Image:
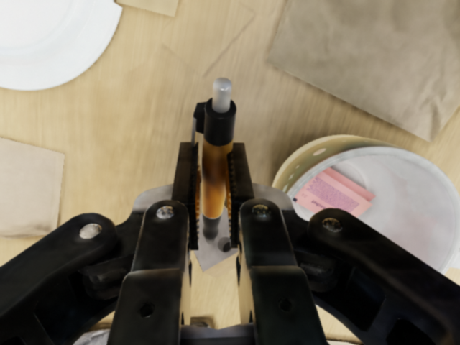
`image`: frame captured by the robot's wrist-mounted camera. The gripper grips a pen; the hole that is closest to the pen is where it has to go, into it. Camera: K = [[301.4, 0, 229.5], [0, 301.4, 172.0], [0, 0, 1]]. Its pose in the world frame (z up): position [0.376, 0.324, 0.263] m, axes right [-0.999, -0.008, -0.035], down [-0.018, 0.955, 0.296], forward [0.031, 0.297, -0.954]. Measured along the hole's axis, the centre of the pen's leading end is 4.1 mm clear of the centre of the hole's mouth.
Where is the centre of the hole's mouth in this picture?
[225, 244]

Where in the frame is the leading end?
[209, 242]

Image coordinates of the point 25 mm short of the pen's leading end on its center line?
[210, 228]

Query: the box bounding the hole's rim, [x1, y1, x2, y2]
[217, 236, 232, 252]

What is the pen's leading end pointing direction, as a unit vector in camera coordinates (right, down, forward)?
[-0.08, 0.54, 0.84]

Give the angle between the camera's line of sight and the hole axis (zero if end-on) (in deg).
16°

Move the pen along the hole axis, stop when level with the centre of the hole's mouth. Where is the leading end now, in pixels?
[211, 244]

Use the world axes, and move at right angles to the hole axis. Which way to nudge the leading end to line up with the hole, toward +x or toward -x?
-x

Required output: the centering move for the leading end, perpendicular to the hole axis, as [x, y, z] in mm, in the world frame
[-9.8, -0.9, 1.4]

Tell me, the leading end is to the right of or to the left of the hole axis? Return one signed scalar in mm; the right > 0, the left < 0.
-10

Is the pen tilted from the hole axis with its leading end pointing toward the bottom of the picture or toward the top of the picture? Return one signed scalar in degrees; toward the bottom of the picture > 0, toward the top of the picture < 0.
8

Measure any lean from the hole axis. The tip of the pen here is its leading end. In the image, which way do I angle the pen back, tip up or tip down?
Tip up

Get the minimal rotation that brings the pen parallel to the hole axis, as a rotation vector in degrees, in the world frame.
[-9, 11, 11]
